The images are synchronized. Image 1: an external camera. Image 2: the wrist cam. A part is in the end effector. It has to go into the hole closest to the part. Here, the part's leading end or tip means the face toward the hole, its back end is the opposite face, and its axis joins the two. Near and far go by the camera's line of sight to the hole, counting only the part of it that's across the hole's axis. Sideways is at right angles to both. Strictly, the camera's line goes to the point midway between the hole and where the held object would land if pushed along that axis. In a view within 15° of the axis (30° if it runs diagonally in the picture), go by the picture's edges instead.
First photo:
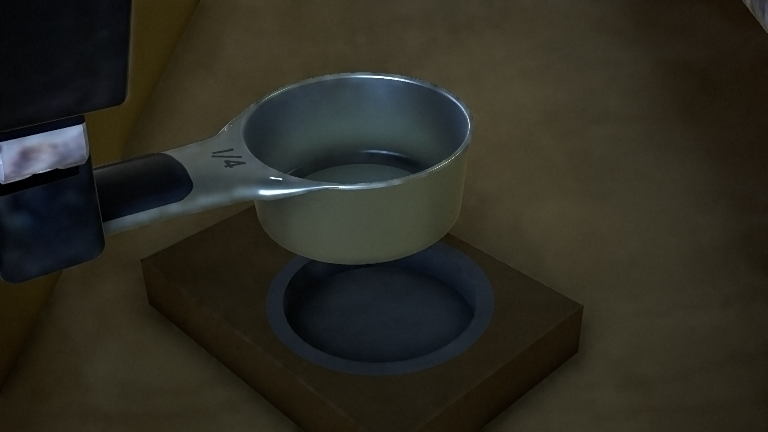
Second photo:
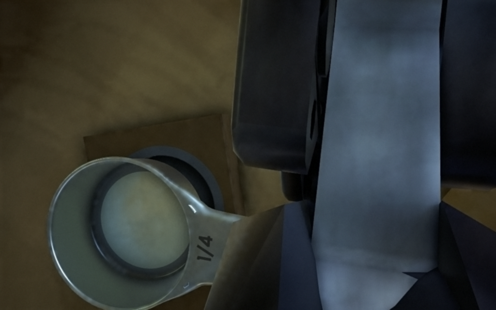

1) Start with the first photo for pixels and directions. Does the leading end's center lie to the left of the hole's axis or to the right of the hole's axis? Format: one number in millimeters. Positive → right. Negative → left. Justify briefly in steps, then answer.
Leading end at (359, 207), hole at (380, 296)
Gap along the axis ≈ 36.2 mm
Pushed straight in, it lands at (363, 313)
Its miss has a component of 17.2 px left
Scale that way ≈ 3.44 px/mm
Offset = 17.2 / 3.44 = 5.0 mm
So: -5.0
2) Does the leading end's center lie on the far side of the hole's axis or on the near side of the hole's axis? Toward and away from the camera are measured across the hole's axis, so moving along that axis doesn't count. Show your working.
The first photo: leading end at (359, 207), hole at (380, 296)
The second photo: leading end at (146, 220), hole at (162, 209)
Let g be the gap along the axis, d the offset away from the first photo's camera, and s the offset to the right in the first photo
s ≈ -5.0 mm
In the first photo it looks 23.7 mm out along the axis: 0.78 g + 0.62 d + 0.01 s = 23.7
In the second photo it looks 0.9 mm across the axis (down is positive): 0.47 d - 0.88 s = 0.9
Solving: g = 36.4 mm, d = -7.4 mm
So: near side
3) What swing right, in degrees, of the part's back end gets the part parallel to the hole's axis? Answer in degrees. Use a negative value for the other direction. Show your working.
Leading end at (359, 207)
30 mm back along its center line: (355, 106)
If it were straight, that would be at (355, 106)
The difference has a component of 0.6 px left
At about 4.03 px/mm, that's 0.6 / 4.03 = 0.1 mm
Its back end leans asin(0.1 / 30) = 0° that way
So: 0
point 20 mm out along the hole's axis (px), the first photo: (378, 240)
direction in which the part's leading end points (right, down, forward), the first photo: [0.02, 0.83, 0.56]
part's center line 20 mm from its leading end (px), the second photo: (124, 232)
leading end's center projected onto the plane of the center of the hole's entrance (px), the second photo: (177, 203)
